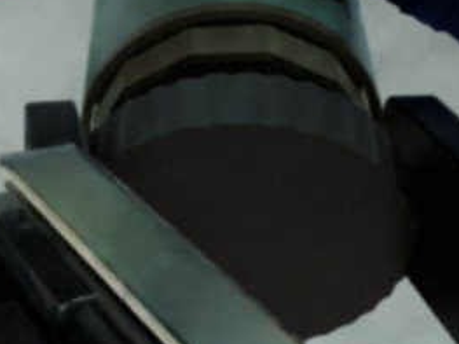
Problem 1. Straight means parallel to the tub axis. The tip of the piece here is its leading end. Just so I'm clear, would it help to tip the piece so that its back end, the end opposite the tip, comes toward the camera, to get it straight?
Yes
